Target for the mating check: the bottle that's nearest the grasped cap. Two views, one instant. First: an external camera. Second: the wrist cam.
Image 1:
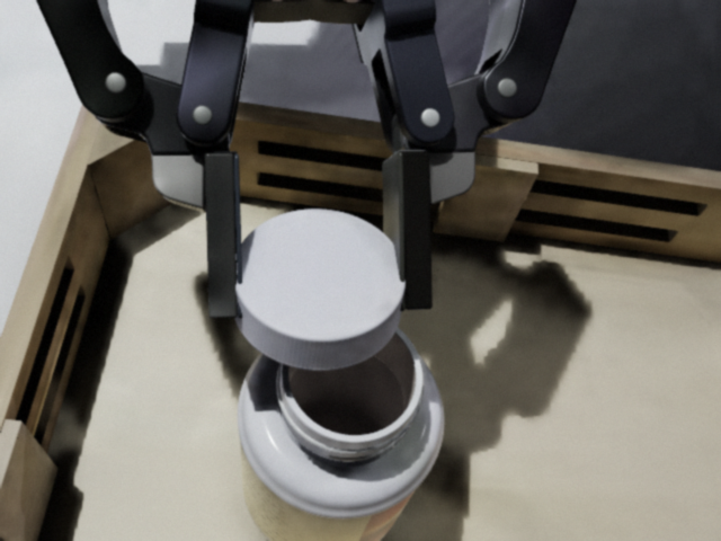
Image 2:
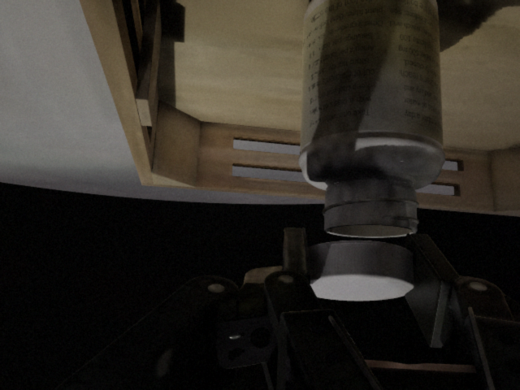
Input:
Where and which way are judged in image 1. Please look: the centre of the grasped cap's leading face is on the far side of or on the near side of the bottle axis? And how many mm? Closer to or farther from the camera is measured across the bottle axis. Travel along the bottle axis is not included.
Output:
11.3 mm to the far side
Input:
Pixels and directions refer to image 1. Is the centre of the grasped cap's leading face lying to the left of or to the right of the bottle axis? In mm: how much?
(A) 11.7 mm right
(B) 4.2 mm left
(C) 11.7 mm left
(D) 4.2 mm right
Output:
C
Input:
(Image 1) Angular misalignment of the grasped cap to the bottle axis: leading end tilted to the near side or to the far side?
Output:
Near side
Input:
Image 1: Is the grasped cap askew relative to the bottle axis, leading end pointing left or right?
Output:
Right
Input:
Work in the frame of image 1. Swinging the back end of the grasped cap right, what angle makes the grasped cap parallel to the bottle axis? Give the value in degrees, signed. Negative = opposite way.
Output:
2.8
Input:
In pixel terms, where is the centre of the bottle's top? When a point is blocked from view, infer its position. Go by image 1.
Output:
(352, 372)
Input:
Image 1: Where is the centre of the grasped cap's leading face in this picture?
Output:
(317, 300)
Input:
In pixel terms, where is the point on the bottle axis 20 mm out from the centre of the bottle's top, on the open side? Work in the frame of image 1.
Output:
(362, 337)
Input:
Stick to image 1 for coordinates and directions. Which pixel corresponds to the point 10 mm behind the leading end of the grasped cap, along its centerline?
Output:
(320, 273)
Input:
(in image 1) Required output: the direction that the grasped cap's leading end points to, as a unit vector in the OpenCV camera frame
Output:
[-0.09, 0.65, 0.75]
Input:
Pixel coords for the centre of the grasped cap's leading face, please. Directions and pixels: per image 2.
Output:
(354, 257)
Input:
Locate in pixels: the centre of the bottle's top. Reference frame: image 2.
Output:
(369, 231)
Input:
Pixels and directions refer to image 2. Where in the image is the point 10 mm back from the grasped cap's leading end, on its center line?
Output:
(354, 285)
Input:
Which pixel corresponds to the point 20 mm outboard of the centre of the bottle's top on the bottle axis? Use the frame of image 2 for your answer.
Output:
(370, 284)
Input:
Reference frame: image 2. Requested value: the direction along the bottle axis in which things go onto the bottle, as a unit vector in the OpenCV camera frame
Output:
[0.05, -0.98, 0.22]
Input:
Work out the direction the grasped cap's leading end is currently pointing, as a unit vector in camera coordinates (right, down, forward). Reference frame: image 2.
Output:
[0.05, -0.92, 0.39]
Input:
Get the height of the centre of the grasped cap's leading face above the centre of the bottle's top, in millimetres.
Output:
11.6
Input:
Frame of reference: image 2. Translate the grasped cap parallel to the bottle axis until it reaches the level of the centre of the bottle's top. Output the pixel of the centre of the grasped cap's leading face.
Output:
(354, 225)
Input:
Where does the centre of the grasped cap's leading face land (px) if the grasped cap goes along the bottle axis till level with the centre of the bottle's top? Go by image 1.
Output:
(314, 322)
